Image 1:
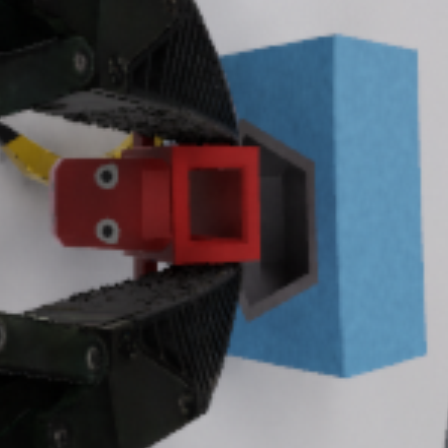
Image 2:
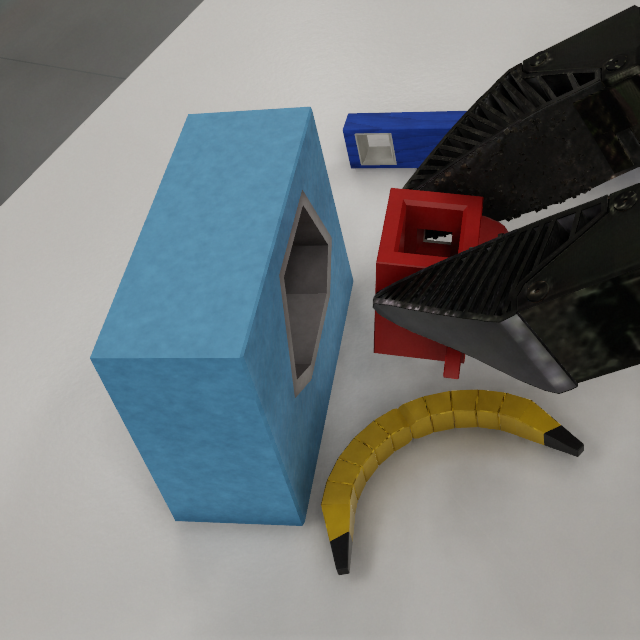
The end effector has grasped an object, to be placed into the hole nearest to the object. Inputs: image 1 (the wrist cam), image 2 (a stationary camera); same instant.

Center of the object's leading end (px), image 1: (227, 202)
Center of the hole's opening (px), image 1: (266, 221)
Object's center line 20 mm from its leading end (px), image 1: (159, 203)
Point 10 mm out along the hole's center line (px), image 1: (241, 222)
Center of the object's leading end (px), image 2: (381, 271)
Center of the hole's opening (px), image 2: (306, 285)
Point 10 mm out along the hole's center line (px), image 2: (341, 284)
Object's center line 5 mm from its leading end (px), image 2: (400, 273)
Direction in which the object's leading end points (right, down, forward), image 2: [-0.99, -0.11, 0.13]
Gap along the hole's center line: 23.7 mm
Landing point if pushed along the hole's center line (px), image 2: (294, 273)
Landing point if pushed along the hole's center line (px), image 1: (291, 201)

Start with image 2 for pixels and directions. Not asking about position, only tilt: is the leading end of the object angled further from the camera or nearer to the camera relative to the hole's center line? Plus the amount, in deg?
Nearer, 7°

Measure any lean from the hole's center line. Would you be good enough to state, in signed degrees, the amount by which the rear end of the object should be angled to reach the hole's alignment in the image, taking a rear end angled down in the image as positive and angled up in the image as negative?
-7°

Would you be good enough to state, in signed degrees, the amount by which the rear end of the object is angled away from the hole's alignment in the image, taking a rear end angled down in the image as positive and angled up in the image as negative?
+7°

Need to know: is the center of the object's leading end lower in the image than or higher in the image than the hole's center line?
Higher

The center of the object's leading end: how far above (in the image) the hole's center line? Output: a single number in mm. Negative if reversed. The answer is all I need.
3.5

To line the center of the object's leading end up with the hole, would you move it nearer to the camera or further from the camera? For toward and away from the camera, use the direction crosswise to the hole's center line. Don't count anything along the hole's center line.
Further

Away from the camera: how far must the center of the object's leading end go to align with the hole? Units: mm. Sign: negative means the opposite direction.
11.8

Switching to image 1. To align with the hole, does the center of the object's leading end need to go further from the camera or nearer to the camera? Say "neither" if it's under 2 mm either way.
Further

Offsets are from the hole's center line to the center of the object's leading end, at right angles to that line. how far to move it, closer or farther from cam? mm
farther, 11.0 mm
